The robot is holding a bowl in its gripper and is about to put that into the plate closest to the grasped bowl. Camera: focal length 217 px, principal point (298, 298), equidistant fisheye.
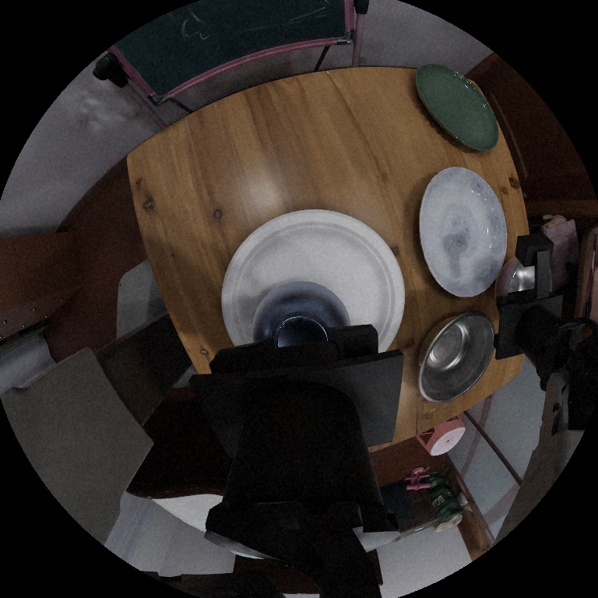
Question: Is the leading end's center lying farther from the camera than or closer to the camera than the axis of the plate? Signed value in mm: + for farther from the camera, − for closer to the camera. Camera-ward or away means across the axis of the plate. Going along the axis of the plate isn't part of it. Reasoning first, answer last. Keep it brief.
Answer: Leading end at (301, 330), plate at (316, 308)
Gap along the axis ≈ 16.8 mm
Pushed straight in, it lands at (301, 325)
Its miss has a component of 14.6 px farther from the camera
Scale that way ≈ 0.78 px/mm
Offset = 14.6 / 0.78 = 18.7 mm
Answer: 18.7

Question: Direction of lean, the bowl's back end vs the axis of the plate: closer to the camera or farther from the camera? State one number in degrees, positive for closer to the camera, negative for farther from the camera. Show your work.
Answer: Leading end at (301, 330)
50 mm back along its center line: (300, 340)
If it were straight, that would be at (302, 350)
The difference has a component of 9.5 px closer to the camera
At about 0.95 px/mm, that's 9.5 / 0.95 = 10.0 mm
Its back end leans asin(10.0 / 50) = 12° that way, so its leading end points farther from the camera
Answer: 12

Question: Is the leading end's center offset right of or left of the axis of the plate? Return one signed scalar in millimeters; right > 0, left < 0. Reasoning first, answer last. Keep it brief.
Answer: Leading end at (301, 330), plate at (316, 308)
Gap along the axis ≈ 16.8 mm
Pushed straight in, it lands at (301, 325)
Its miss has a component of 16.4 px left
Scale that way ≈ 0.83 px/mm
Offset = 16.4 / 0.83 = 19.8 mm
Answer: -19.8

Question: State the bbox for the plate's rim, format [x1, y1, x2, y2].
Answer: [232, 222, 394, 379]

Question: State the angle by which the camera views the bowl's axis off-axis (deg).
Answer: 11

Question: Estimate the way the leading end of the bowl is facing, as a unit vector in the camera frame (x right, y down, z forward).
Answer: [0.03, -0.05, 1.00]
